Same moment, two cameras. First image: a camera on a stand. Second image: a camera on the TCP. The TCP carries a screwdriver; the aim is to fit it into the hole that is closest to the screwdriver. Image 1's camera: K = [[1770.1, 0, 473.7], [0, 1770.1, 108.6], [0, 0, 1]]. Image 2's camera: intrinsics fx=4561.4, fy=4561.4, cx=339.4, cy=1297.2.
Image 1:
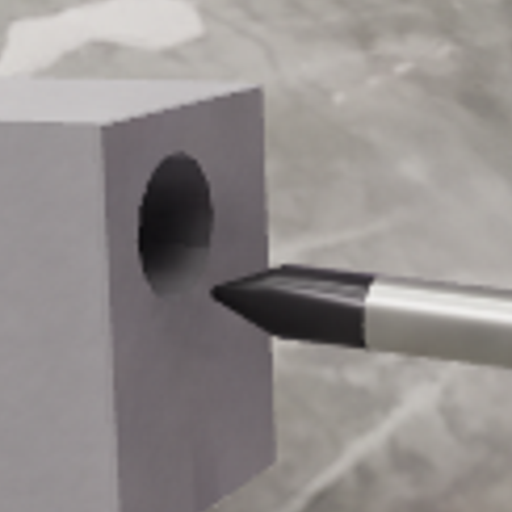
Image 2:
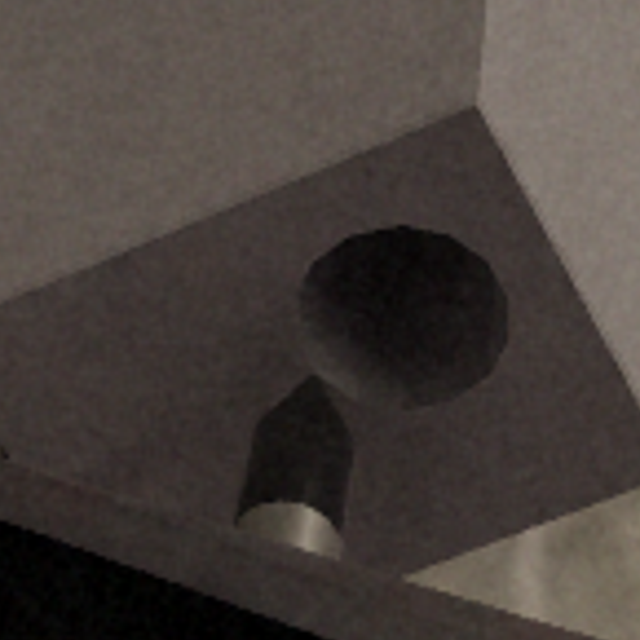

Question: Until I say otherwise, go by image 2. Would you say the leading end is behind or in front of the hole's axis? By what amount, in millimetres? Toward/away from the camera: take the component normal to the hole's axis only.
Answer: 2.5 mm behind
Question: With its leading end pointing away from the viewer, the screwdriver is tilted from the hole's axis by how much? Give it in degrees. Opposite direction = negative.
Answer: -4
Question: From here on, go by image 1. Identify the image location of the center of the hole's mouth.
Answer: (176, 227)
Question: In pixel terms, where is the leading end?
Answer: (213, 292)
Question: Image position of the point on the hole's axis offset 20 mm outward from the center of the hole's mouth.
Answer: (407, 240)
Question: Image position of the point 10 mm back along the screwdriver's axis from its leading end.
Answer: (329, 306)
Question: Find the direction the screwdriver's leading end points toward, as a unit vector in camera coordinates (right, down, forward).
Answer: [-0.95, -0.08, 0.30]
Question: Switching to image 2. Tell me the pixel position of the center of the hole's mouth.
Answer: (401, 319)
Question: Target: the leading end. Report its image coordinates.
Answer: (313, 381)
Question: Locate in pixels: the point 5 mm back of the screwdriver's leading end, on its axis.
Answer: (304, 438)
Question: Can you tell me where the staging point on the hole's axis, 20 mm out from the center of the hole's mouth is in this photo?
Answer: (379, 532)
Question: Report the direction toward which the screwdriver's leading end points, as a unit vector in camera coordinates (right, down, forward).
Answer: [0.10, -0.75, 0.65]
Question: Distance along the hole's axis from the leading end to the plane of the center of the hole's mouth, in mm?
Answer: 3.3 mm
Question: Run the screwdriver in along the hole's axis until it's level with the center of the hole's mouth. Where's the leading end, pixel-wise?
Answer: (317, 348)
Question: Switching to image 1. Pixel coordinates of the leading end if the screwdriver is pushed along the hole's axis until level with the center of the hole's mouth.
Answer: (177, 290)
